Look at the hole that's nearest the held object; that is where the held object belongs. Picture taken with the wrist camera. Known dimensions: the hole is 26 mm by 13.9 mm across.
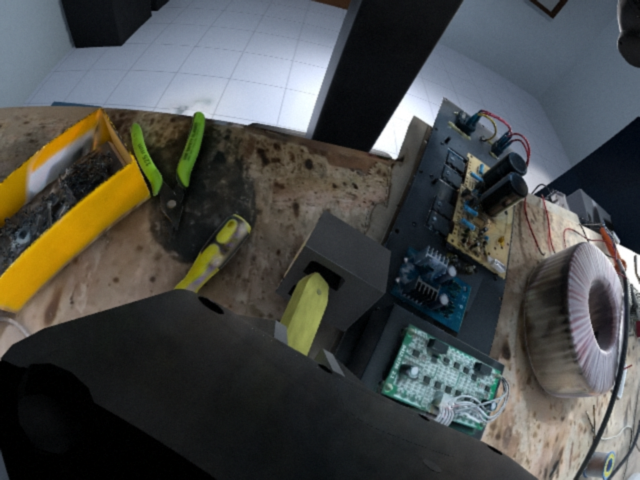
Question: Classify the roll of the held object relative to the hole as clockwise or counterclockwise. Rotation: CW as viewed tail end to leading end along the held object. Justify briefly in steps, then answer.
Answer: Across its leading end, its midline runs from (312, 272) to (325, 286)
Matched to the hole, that would run from (309, 274) to (327, 284)
So it's rolled about 25° clockwise
Final answer: clockwise
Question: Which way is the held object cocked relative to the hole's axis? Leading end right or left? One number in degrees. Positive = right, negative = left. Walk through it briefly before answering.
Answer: Leading end at (318, 279)
30 mm back along its center line: (303, 313)
If it were straight, that would be at (304, 312)
The difference has a component of 0.4 px left
At about 1.75 px/mm, that's 0.4 / 1.75 = 0.2 mm
Its tail end leans asin(0.2 / 30) = 0° that way
Final answer: 0
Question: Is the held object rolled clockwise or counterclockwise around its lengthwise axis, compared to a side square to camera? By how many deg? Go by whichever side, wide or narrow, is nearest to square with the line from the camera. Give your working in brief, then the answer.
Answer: Across its leading end, its midline runs from (312, 272) to (325, 286)
Square to the camera, that would run from (309, 275) to (328, 283)
So it's rolled about 36° clockwise
Final answer: 36° clockwise
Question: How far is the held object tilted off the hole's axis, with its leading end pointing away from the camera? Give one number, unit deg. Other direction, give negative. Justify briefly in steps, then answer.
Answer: If it were straight, the held object would be seen about 44° from end-on
It's seen about 46° from end-on
Its tail end leans 46 - 44 = 2° away from the camera, so its leading end points towards the camera
Final answer: -2
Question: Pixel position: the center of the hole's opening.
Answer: (324, 275)
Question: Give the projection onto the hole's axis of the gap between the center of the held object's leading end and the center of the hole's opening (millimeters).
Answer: 2.9
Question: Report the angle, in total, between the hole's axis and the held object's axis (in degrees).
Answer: 3
